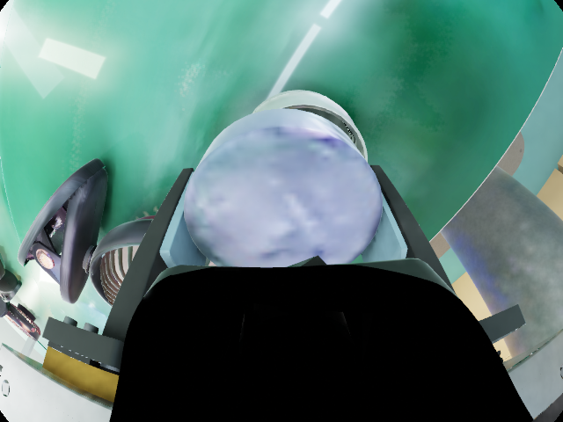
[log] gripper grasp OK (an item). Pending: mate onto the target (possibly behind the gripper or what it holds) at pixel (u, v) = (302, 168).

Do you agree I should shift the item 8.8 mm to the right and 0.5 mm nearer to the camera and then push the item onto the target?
Not yet. Tilt the item's back end 4.4° nearer to the camera, pivoting on its leading end. Then make that move, and guide it straight on.
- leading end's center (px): (282, 192)
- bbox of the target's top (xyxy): [235, 101, 367, 222]
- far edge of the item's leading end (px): (289, 249)
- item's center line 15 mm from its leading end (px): (283, 218)
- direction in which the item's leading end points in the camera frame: [-0.02, -0.62, 0.78]
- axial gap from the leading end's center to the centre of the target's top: 17.8 mm
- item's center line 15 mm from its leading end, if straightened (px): (282, 215)
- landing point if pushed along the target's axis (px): (282, 171)
